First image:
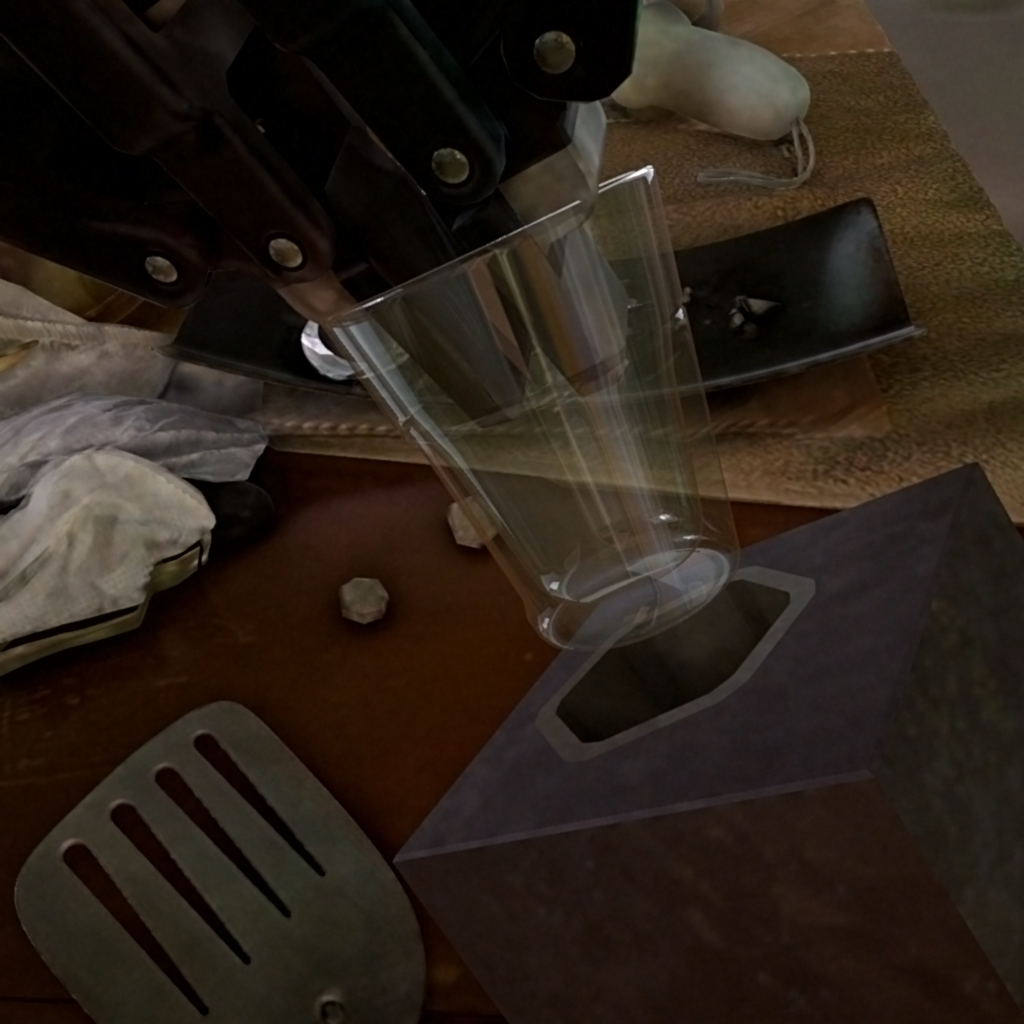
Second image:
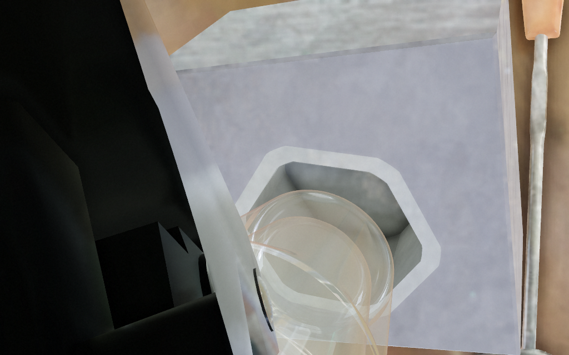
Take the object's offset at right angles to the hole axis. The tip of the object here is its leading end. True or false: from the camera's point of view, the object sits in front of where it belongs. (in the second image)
True
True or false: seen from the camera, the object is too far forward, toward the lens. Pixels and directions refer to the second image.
True
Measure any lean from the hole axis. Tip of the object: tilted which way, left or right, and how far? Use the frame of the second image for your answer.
5° to the right
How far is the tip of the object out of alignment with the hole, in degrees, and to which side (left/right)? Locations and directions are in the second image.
5 degrees, right
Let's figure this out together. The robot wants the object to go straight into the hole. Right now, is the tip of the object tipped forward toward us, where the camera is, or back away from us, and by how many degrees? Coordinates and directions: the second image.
Back away from us, 10 degrees.
